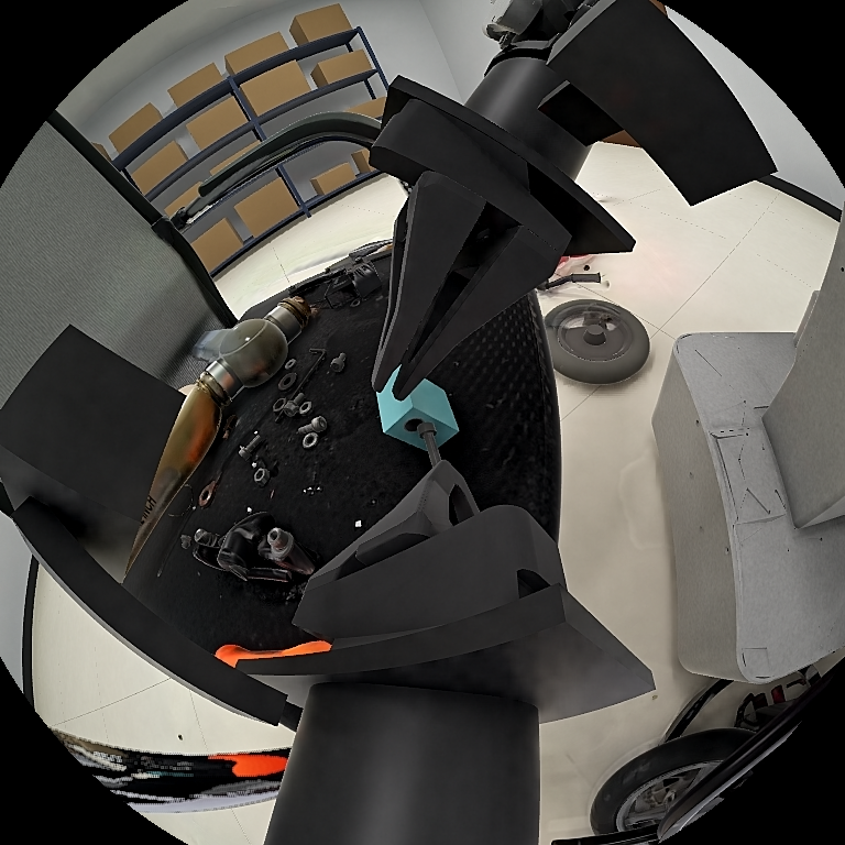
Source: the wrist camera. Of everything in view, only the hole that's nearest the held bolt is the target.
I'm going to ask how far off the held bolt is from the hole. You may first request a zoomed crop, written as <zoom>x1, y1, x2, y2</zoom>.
<zoom>360, 360, 480, 480</zoom>
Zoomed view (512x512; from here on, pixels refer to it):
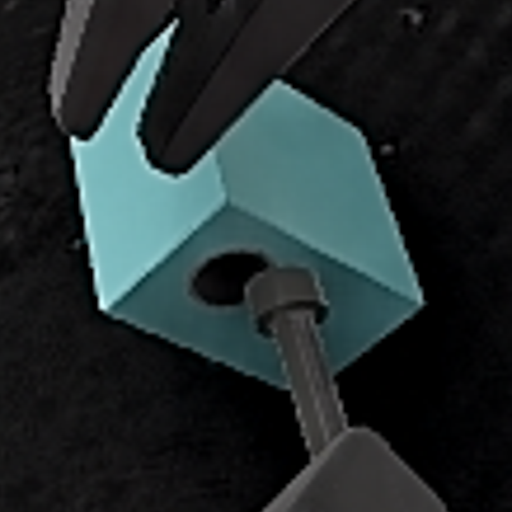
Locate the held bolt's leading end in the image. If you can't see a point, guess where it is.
[279, 280]
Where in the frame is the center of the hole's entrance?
[232, 279]
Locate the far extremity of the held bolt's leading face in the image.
[283, 298]
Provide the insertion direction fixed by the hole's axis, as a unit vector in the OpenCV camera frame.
[-0.21, -0.74, 0.64]
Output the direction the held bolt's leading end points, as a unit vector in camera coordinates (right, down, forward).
[-0.24, -0.82, 0.51]
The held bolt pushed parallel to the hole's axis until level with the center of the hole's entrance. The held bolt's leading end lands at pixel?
[275, 265]
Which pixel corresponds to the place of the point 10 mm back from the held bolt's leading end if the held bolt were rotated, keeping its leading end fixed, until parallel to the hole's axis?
[299, 350]
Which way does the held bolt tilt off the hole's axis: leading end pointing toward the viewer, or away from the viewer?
toward
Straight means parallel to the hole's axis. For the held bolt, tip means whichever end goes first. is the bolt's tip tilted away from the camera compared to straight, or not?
no
